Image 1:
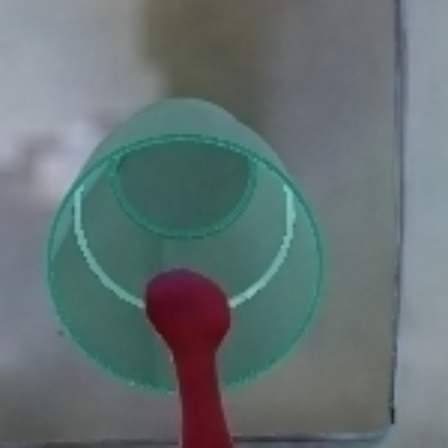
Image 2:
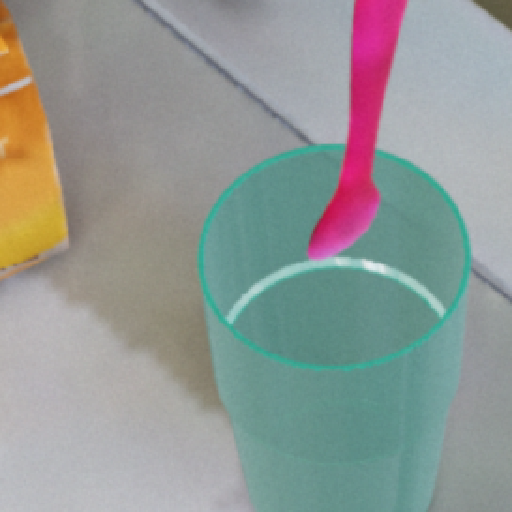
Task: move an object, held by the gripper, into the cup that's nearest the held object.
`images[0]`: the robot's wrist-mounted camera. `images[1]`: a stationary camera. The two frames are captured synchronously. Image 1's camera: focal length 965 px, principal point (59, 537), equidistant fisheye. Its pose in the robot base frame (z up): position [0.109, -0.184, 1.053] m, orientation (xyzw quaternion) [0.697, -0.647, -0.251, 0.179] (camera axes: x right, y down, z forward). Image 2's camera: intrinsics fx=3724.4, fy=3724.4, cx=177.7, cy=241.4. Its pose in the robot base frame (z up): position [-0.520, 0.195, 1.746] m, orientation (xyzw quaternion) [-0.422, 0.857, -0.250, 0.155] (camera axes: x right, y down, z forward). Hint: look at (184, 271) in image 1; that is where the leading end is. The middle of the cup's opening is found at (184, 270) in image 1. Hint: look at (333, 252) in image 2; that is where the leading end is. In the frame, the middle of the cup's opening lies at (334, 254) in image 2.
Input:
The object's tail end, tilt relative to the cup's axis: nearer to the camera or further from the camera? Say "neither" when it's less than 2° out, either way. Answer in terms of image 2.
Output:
Nearer
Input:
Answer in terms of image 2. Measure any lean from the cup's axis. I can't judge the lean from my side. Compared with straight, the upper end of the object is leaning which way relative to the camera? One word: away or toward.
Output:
toward
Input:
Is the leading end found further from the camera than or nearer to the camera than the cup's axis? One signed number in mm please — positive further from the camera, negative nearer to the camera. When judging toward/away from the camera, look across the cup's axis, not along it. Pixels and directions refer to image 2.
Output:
0.0
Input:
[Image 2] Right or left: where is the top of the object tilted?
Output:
right
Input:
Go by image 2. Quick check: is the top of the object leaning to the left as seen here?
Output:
No.
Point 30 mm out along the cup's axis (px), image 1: (184, 305)
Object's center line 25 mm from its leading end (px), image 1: (189, 309)
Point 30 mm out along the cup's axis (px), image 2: (332, 200)
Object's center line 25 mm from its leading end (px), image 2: (342, 211)
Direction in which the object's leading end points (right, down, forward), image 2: [-0.07, 0.52, 0.85]
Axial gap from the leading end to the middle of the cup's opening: 1.0 mm
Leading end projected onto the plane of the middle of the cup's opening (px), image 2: (333, 254)
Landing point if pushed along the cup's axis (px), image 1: (184, 270)
